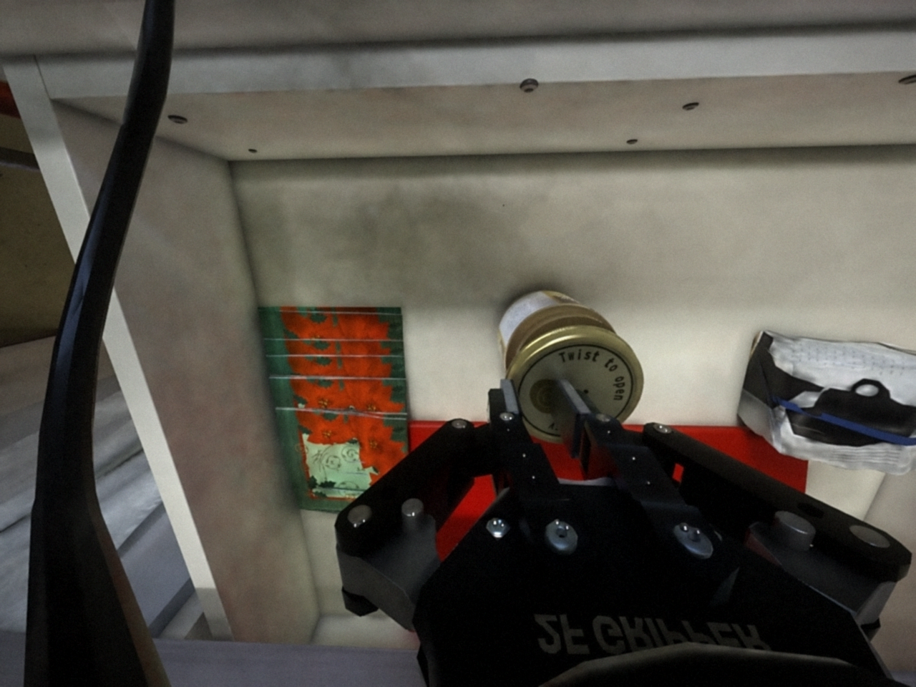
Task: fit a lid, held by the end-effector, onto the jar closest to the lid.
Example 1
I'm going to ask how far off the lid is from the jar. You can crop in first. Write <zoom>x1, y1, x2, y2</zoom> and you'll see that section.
<zoom>460, 270, 670, 480</zoom>
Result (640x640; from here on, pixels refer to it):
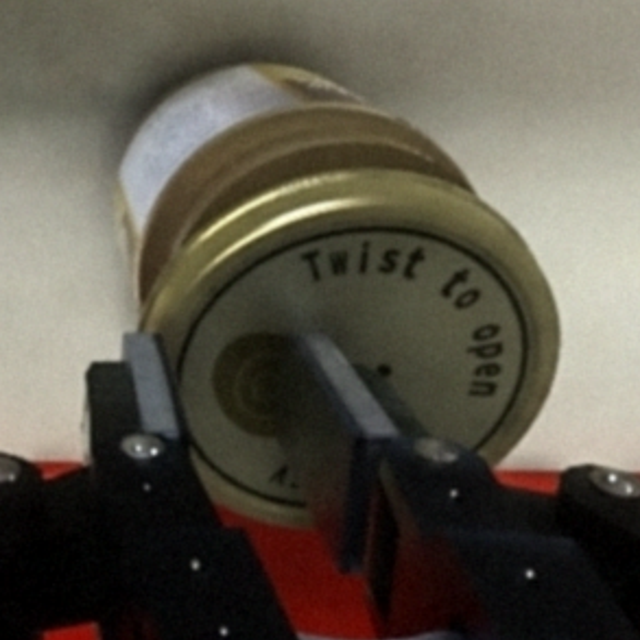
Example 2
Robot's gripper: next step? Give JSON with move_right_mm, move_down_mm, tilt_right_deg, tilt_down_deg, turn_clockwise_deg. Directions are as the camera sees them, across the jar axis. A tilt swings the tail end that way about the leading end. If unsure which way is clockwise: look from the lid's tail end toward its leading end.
{"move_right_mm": 3.9, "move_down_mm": -3.0, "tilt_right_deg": -1, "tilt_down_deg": -9, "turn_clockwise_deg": 0}
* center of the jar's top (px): (335, 308)
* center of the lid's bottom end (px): (334, 351)
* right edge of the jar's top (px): (510, 310)
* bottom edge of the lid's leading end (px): (305, 503)
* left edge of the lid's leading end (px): (132, 349)
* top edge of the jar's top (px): (355, 140)
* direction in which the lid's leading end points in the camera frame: [0.03, -0.45, 0.89]
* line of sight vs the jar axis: 28°
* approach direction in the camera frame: [0.04, -0.30, 0.95]
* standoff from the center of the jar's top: 0.014 m
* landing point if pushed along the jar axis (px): (313, 321)
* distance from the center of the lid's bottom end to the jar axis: 0.005 m
